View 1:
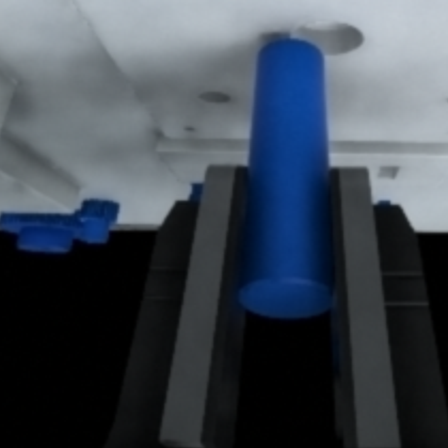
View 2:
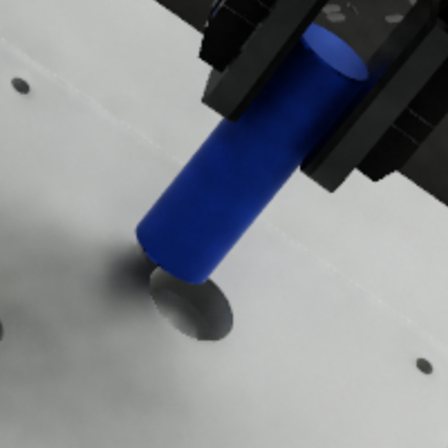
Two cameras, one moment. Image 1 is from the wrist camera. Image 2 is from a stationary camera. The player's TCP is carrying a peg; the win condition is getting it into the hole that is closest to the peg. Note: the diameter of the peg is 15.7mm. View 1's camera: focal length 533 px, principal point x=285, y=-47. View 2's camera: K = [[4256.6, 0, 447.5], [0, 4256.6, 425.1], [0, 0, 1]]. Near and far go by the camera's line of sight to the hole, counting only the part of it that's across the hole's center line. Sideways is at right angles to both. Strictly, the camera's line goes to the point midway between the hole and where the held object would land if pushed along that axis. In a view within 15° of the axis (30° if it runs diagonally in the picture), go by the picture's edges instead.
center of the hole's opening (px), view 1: x=326, y=40
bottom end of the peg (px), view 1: x=290, y=60
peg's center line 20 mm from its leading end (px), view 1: x=289, y=137
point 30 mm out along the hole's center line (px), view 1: x=329, y=173
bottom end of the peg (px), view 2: x=169, y=254
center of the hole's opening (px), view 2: x=191, y=301
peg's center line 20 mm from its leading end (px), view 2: x=236, y=173
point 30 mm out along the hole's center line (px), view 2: x=280, y=199
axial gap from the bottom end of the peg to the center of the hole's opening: 5.5 mm
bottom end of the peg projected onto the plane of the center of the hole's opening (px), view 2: x=154, y=273
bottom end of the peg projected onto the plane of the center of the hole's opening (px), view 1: x=290, y=38

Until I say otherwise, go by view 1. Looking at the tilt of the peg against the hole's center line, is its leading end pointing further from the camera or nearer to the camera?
further

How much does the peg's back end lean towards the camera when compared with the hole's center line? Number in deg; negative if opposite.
15

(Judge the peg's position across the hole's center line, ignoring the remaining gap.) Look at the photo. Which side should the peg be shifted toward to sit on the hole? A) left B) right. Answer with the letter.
B
